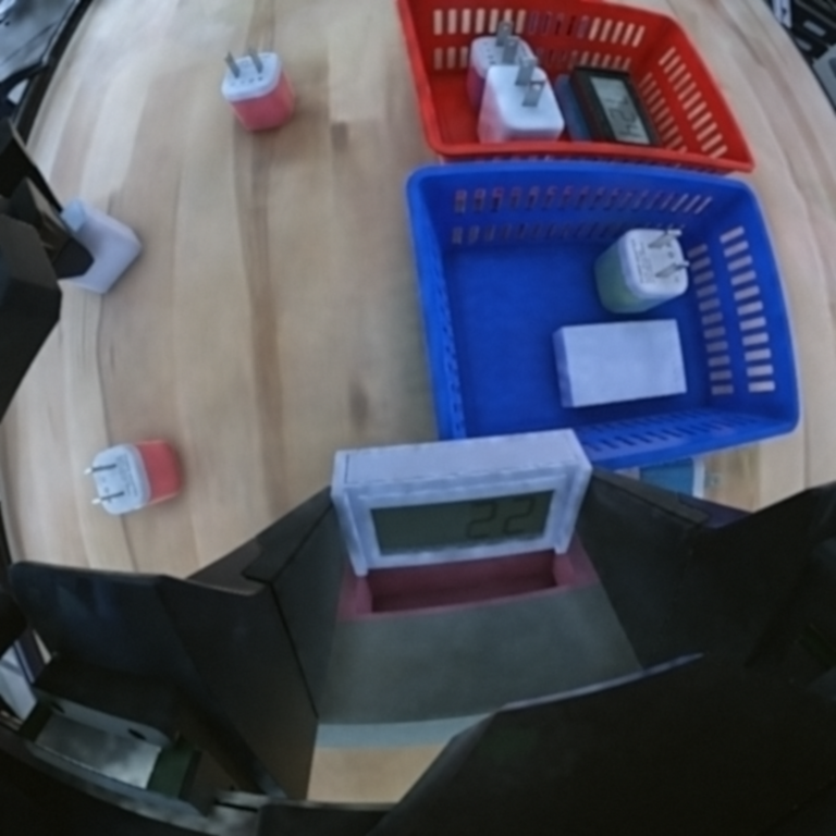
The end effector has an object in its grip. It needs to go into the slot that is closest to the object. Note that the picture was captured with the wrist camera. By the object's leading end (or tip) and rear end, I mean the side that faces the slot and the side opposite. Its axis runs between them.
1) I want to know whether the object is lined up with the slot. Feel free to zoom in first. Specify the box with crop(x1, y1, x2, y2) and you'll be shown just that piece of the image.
crop(280, 300, 700, 720)
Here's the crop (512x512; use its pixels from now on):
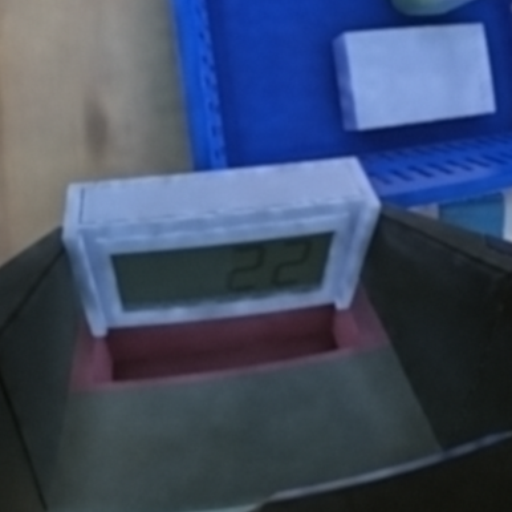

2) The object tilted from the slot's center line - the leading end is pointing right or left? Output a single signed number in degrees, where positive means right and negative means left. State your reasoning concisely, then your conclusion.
Leading end at [220, 300]
30 mm back along its center line: [221, 207]
If it were straight, that would be at [210, 199]
The difference has a component of 10.0 px right
At about 5.25 px/mm, that's 10.0 / 5.25 = 1.9 mm
Its rear end leans asin(1.9 / 30) = 4° that way, so its leading end points left
So: -4

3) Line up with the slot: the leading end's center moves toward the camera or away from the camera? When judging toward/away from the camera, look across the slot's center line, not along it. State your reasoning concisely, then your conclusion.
Leading end at [220, 300], slot at [224, 335]
Gap along the axis ≈ 9.8 mm
Pushed straight in, it lands at [222, 325]
Its miss has a component of 9.8 px away from the camera
Scale that way ≈ 3.26 px/mm
Offset = 9.8 / 3.26 = 3.0 mm
So: toward

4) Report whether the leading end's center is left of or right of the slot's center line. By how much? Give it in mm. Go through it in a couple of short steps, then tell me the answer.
Leading end at [220, 300], slot at [224, 335]
Gap along the axis ≈ 9.8 mm
Pushed straight in, it lands at [222, 325]
Its miss has a component of 1.3 px left
Scale that way ≈ 4.14 px/mm
Offset = 1.3 / 4.14 = 0.3 mm
So: 0.3 mm left

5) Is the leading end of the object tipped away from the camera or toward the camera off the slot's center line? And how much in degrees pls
5° away

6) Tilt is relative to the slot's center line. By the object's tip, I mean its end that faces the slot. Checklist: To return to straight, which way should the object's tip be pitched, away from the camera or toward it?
The tip should be pitched 5° toward the camera.

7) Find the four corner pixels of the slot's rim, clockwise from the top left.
[96, 318], [339, 283], [363, 344], [92, 383]

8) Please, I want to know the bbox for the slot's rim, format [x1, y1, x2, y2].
[92, 283, 363, 383]

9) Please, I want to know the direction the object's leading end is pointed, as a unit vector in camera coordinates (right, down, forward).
[0.06, 0.79, 0.60]
